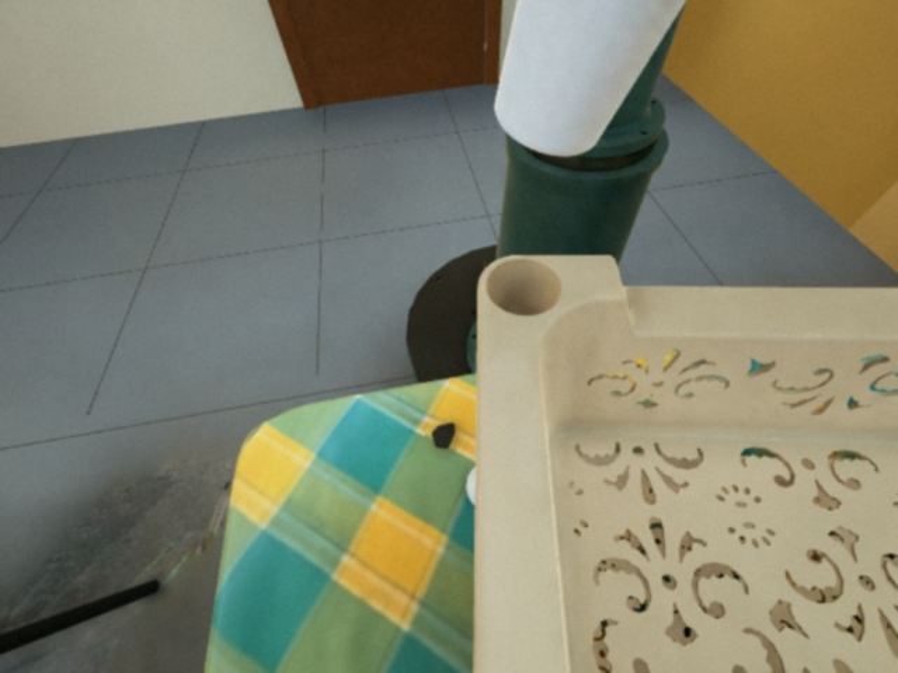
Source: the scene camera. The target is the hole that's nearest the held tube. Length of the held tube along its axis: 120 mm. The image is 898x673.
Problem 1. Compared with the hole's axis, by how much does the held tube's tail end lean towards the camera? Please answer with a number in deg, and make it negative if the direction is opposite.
4
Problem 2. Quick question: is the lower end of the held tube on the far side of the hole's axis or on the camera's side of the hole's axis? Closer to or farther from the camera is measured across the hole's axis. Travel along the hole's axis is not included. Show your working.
Leading end at [546, 120], hole at [523, 286]
Gap along the axis ≈ 35.6 mm
Pushed straight in, it lands at [520, 291]
Its miss has a component of 5.5 px towards the camera
Scale that way ≈ 3.46 px/mm
Offset = 5.5 / 3.46 = 1.6 mm
=> Camera's side
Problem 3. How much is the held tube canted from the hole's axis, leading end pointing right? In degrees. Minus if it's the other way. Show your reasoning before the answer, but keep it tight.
Leading end at [546, 120]
10 mm back along its center line: [579, 39]
If it were straight, that would be at [559, 33]
The difference has a component of 21.3 px right
At about 8.76 px/mm, that's 21.3 / 8.76 = 2.4 mm
Its tail end leans asin(2.4 / 10) = 14° that way, so its leading end points left
=> -14
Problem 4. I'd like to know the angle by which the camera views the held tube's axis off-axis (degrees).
61°
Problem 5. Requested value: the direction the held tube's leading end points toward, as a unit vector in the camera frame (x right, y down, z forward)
[-0.17, 0.46, 0.87]
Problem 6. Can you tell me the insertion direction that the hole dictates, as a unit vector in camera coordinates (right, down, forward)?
[0.05, 0.57, 0.82]
